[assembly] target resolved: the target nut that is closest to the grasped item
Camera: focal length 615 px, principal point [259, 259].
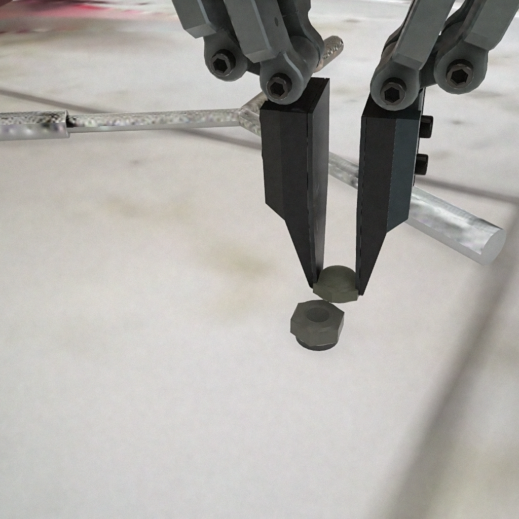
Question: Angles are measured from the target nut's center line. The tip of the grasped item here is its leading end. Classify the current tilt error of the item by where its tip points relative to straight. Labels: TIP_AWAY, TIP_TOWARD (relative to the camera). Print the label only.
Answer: TIP_TOWARD

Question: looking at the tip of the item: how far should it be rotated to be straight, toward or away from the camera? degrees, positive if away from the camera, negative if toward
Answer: +7.1°

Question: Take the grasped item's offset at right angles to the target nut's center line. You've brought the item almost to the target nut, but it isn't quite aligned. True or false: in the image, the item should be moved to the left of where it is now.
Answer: True

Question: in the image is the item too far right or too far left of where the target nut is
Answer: too far right

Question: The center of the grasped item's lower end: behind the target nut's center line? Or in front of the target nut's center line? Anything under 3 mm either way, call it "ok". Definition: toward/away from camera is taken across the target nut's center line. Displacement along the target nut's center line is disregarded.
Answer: Behind

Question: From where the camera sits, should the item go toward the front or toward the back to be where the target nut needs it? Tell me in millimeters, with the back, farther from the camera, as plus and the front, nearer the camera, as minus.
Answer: -6 mm

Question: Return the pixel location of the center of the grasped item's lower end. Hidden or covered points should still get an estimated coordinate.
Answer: [337, 292]

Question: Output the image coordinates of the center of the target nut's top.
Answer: [318, 313]

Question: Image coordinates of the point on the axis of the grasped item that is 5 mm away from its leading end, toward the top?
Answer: [338, 277]

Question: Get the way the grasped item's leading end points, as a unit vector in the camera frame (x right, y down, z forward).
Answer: [-0.01, 0.89, 0.45]

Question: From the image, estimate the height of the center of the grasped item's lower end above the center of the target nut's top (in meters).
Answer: 0.003

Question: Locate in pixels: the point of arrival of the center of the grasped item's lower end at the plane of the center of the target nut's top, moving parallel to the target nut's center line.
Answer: [336, 300]

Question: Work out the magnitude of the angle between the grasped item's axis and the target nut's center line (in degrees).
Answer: 7.1
